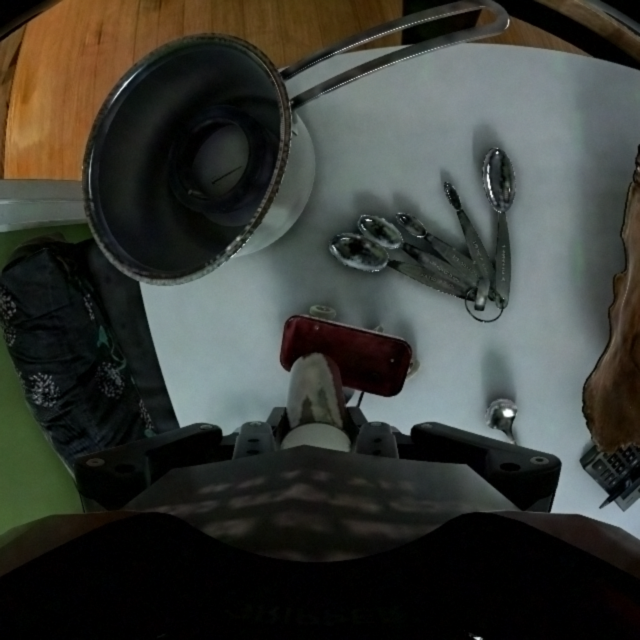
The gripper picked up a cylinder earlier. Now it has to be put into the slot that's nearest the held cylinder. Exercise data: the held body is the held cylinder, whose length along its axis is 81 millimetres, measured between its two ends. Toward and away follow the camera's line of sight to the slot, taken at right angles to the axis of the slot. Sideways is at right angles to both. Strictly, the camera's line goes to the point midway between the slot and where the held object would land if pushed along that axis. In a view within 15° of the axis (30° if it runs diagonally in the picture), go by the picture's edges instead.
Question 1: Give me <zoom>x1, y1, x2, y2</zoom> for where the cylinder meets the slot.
<zoom>170, 230, 450, 510</zoom>
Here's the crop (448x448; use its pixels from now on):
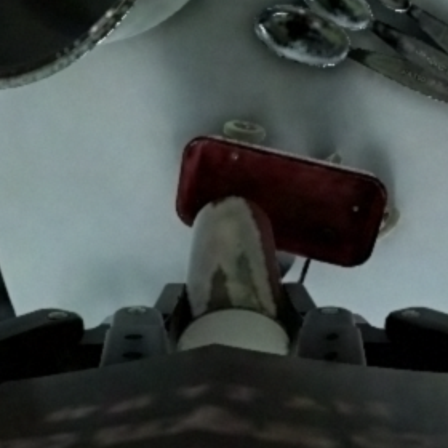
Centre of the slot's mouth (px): (277, 204)
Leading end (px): (232, 233)
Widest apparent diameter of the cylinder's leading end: 79 px
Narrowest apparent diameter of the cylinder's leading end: 71 px
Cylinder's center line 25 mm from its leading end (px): (232, 261)
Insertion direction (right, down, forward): [0.22, -0.26, 0.94]
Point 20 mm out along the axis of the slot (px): (270, 222)
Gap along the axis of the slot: 34.2 mm
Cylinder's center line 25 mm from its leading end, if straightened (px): (216, 261)
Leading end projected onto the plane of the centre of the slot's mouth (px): (248, 202)
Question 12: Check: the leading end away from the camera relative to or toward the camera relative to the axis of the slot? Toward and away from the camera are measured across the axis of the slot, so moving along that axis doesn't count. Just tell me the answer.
Away
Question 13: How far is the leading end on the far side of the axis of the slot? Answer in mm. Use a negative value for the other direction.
+5.3
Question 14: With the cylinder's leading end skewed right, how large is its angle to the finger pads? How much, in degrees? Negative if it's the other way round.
-1
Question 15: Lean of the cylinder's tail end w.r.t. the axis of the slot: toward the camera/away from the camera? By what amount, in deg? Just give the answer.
6 degrees toward
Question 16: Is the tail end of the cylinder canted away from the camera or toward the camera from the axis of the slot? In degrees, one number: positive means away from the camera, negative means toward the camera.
-6
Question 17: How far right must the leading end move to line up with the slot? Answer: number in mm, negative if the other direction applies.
+12.7
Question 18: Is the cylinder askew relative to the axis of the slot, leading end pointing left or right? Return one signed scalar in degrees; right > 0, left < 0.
-13
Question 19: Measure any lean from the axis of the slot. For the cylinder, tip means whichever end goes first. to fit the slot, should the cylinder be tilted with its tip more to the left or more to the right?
right
